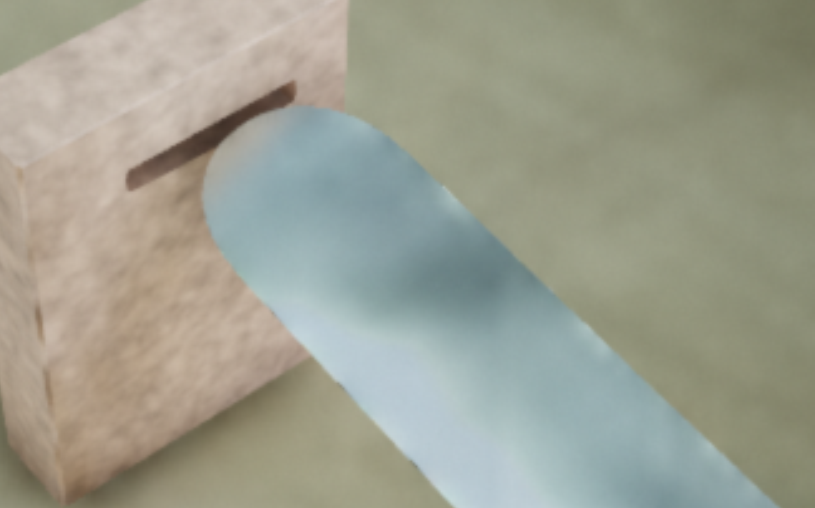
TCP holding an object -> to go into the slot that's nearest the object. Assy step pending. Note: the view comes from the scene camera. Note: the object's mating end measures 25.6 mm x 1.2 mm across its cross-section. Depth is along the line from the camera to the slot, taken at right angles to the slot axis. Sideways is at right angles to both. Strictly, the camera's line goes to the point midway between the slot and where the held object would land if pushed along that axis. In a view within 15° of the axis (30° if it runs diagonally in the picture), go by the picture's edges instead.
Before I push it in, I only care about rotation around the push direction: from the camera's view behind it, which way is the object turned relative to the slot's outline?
Counterclockwise
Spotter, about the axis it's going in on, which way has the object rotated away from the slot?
Counterclockwise
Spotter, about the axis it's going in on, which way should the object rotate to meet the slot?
Clockwise
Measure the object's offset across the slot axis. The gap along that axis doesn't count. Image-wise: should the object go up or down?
Down
